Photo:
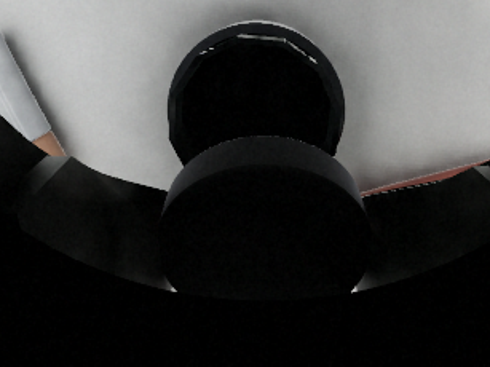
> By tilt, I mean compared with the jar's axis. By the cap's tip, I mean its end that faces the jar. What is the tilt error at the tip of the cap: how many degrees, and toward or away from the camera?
11° toward the camera
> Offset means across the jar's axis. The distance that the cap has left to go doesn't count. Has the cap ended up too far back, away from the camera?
Yes
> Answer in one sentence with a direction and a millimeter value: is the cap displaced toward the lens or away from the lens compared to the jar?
It is displaced 22.1 mm away from the lens.
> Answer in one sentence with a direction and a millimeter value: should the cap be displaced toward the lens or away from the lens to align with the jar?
It should be displaced 22.1 mm toward the lens.
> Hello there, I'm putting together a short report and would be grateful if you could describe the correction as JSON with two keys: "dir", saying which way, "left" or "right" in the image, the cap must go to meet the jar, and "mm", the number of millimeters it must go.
{"dir": "left", "mm": 4.3}
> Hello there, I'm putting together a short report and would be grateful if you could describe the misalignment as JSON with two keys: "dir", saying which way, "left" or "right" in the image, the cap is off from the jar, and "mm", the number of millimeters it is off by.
{"dir": "right", "mm": 4.3}
